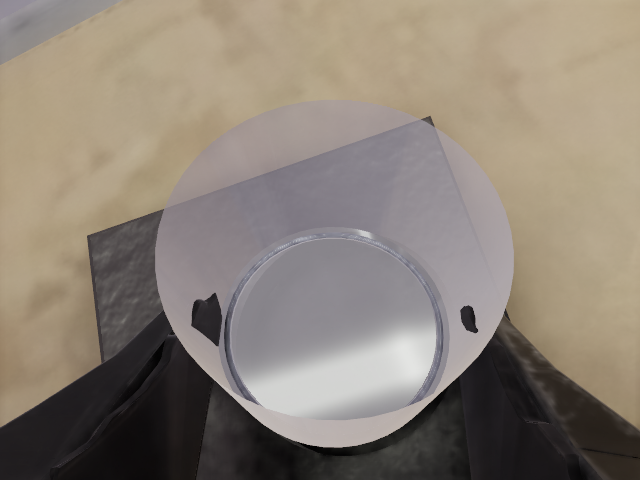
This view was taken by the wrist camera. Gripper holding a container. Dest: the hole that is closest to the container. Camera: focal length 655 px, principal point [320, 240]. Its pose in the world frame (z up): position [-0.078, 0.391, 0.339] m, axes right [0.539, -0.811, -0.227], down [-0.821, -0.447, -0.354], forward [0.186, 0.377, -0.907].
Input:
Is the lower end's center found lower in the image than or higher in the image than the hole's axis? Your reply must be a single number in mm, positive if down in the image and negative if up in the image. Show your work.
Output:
Lower end at [333, 330], hole at [343, 337]
Gap along the axis ≈ 10.1 mm
Pushed straight in, it lands at [341, 339]
Its miss has a component of 2.8 px down in the image
Scale that way ≈ 4.0 px/mm
Offset = 2.8 / 4.0 = 0.7 mm
Answer: +0.7
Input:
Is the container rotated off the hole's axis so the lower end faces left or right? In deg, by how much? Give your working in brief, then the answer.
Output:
Lower end at [333, 330]
30 mm back along its center line: [333, 277]
If it were straight, that would be at [300, 294]
The difference has a component of 31.8 px right
At about 5.09 px/mm, that's 31.8 / 5.09 = 6.2 mm
Its upper end leans asin(6.2 / 30) = 12° that way, so its lower end points left
Answer: 12 degrees left
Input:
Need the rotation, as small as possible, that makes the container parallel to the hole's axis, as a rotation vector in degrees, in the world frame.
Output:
[-7, -12, 0]
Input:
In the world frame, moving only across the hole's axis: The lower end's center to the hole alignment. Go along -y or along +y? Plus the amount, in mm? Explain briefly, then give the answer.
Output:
Move right ≈ 0.3 mm, along [0.55, -0.83, 0.00]
Move down in the image ≈ -0.7 mm, along [-0.83, -0.55, 0.00]
y: 0.3 × -0.83 + -0.7 × -0.55 = 0.1 mm
Answer: 0.1 mm +y
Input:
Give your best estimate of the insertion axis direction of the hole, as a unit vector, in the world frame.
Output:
[0.00, 0.00, -1.00]
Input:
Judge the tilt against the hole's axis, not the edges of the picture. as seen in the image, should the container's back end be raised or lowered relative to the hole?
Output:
it should be lowered.
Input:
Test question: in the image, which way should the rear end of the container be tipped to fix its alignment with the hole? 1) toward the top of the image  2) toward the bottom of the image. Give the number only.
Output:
2
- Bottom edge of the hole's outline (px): [344, 456]
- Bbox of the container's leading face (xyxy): [218, 229, 447, 448]
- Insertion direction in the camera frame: [0.23, 0.35, 0.91]
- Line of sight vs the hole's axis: 17 degrees
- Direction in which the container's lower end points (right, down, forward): [0.02, 0.46, 0.89]
